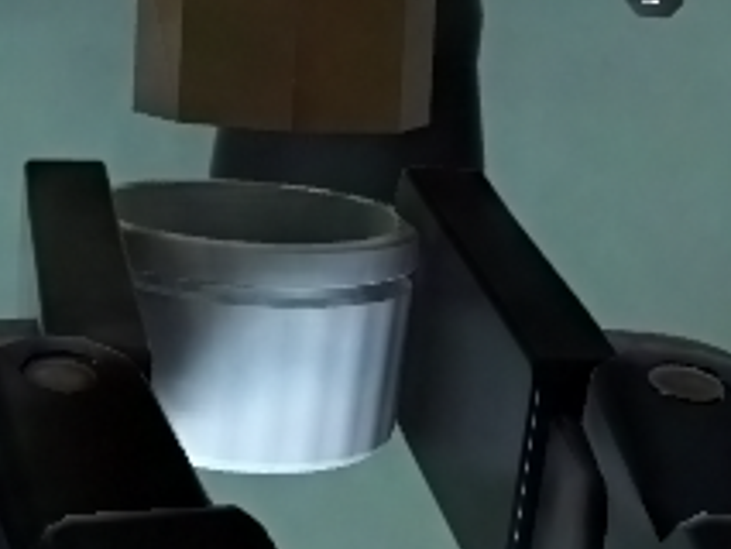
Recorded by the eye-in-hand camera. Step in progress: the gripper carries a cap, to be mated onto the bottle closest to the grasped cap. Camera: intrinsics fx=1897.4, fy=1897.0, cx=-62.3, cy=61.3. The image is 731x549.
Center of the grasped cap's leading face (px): (246, 210)
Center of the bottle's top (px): (279, 117)
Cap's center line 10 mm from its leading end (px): (239, 321)
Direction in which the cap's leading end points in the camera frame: [0.04, -0.99, -0.13]
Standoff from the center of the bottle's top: 8.7 mm
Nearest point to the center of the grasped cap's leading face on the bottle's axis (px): (274, 218)
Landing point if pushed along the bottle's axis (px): (250, 111)
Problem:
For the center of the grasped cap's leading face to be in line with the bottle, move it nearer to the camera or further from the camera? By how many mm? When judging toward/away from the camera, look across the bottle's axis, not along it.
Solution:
Hard to tell from this view: probably between 8.0 mm nearer and 7.0 mm further. I'd look again from closer, or from another side.
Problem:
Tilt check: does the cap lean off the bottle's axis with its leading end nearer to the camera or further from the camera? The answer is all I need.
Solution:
Nearer
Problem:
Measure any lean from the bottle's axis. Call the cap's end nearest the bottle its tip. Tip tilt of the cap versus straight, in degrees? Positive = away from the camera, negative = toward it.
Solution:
-3°
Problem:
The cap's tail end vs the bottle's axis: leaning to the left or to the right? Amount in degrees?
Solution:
1° left
